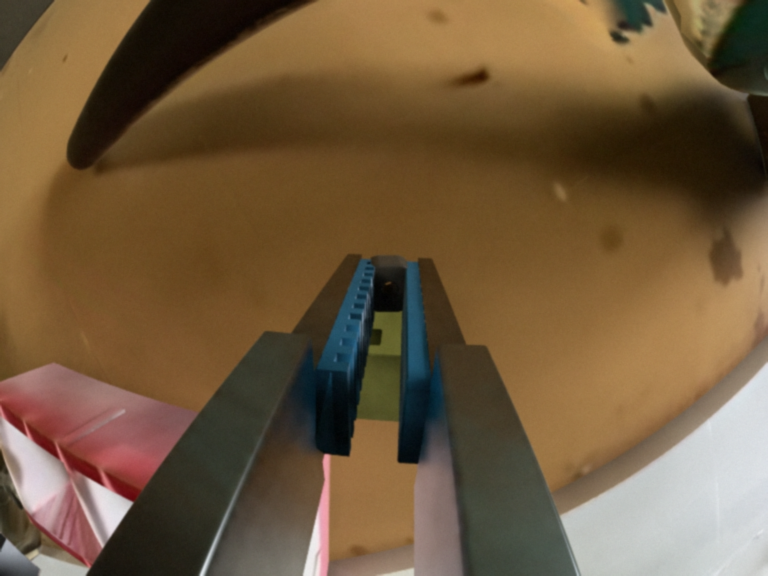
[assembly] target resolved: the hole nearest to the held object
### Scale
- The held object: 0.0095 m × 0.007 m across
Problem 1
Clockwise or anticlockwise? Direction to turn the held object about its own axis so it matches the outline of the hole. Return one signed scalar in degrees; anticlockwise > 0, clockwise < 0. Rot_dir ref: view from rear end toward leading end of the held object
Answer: -8.4
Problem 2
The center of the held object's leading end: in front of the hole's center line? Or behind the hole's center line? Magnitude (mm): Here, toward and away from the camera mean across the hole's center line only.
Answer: In front, 6.2 mm
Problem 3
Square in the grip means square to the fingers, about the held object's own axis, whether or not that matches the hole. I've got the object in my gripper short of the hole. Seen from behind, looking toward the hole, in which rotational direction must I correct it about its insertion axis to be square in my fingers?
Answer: Clockwise
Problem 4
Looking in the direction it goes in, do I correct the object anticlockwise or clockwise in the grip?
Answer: clockwise
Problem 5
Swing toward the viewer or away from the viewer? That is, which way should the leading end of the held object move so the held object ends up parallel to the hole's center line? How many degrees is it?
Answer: Away, 2.2°
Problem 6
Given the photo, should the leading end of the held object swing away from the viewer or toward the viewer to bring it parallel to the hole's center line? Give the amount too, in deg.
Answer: Away, 2.2°
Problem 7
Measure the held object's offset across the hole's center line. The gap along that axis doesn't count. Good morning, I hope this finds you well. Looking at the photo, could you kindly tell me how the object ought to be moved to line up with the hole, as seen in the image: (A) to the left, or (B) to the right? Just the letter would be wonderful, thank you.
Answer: A
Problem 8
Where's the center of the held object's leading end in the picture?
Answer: [386, 305]
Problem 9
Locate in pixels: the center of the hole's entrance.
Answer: [363, 336]
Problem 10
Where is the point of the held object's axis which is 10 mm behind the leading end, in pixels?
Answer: [388, 269]
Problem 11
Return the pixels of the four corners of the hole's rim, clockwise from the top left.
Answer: [347, 326], [382, 329], [380, 345], [343, 342]
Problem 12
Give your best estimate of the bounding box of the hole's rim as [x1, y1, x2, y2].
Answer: [343, 326, 382, 345]
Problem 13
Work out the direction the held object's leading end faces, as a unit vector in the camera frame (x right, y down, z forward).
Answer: [-0.04, 0.90, 0.44]
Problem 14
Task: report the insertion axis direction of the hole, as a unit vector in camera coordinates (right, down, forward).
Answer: [-0.03, 0.88, 0.47]
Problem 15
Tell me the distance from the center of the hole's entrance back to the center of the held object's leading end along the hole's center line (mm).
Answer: 14.0 mm
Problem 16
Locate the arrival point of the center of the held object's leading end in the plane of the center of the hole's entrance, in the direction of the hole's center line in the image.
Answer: [385, 349]
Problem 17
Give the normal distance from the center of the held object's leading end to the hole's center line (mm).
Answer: 8.8 mm
